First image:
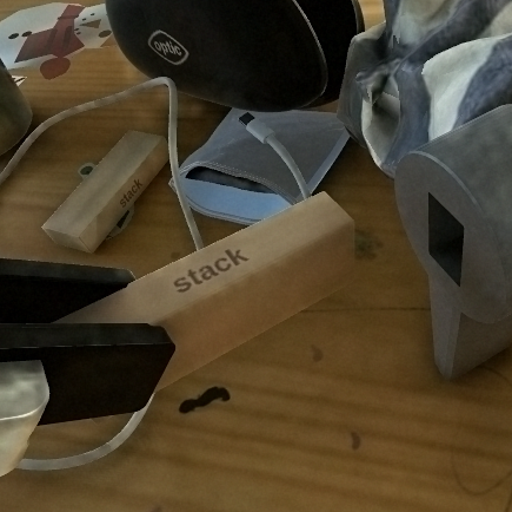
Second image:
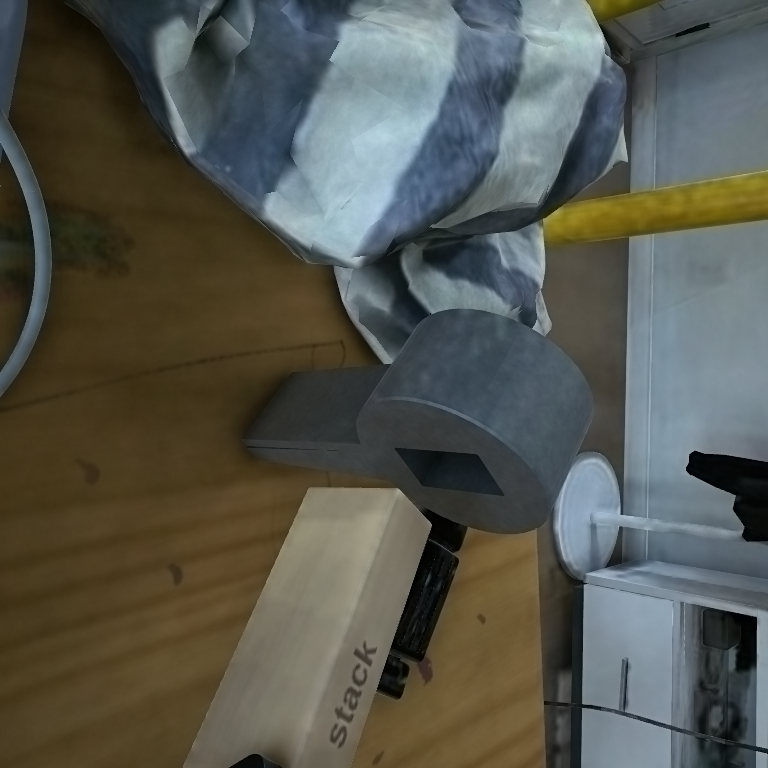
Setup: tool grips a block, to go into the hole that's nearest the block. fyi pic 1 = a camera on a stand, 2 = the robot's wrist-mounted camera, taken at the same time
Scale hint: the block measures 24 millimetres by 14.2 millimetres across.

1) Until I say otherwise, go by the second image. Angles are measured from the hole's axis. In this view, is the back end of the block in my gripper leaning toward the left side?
No

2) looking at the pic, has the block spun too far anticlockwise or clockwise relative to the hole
clockwise

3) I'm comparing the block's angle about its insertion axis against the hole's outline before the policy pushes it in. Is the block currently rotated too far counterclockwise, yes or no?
No.

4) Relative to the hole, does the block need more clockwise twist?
No.

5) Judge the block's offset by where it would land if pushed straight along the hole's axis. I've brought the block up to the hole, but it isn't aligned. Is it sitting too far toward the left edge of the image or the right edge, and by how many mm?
The left edge, 11.3 mm

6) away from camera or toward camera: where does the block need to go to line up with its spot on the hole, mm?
away from camera, 12.8 mm

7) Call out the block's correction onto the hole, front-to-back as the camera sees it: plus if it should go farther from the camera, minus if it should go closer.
+12.8 mm

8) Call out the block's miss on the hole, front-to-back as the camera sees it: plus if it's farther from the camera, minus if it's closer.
-12.8 mm
